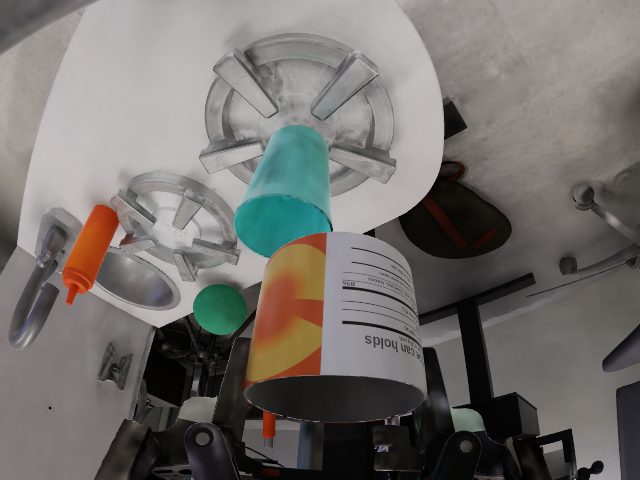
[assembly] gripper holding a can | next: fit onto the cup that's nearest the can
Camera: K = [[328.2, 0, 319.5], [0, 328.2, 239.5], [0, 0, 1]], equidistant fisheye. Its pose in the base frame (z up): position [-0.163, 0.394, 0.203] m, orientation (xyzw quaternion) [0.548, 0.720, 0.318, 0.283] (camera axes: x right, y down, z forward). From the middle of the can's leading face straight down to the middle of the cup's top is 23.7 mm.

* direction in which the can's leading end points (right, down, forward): [0.05, -0.72, 0.69]
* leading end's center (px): (337, 282)
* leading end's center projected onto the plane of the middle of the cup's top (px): (338, 240)
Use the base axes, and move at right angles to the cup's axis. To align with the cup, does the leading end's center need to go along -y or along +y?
-y
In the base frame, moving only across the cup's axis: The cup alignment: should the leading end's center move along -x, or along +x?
+x
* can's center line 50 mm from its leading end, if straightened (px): (333, 394)
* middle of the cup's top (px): (282, 232)
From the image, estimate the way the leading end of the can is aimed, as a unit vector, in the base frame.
[0.07, 0.00, -1.00]
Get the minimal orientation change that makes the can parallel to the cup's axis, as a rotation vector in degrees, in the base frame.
[0, 4, 0]
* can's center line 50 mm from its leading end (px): (335, 392)
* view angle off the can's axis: 54°
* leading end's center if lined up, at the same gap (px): (275, 273)
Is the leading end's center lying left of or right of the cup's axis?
right
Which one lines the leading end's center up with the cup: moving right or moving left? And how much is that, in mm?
left, 27.6 mm
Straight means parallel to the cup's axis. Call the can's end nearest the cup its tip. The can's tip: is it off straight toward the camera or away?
Away, by 4°.
